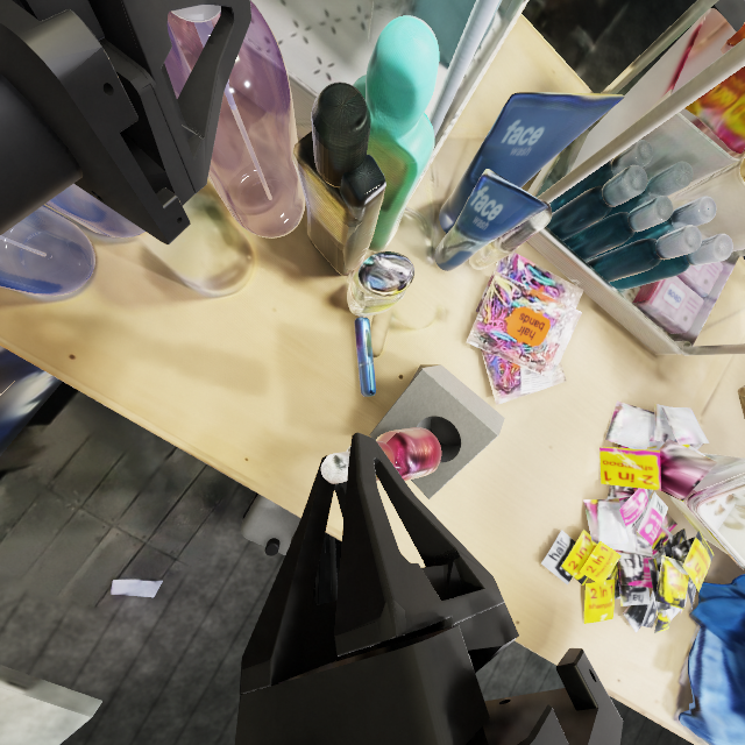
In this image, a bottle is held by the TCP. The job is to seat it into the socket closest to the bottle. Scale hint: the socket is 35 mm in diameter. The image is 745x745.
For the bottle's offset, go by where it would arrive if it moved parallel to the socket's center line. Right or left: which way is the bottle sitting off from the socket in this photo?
left

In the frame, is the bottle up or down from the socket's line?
It's down from the line in the frame.

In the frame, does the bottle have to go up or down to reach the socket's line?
It has to go up in the frame.

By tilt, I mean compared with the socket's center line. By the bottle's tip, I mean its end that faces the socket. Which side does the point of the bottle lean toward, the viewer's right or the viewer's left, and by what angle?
The viewer's right, 9.2°

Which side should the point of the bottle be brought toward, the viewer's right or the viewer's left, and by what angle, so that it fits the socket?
The viewer's left, 9.2°

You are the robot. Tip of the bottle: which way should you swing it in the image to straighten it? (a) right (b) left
b

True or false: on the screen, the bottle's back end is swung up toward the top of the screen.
True

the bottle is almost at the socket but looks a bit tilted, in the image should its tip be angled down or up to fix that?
its tip should be angled up.

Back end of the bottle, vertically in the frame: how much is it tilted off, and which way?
11.2°, up
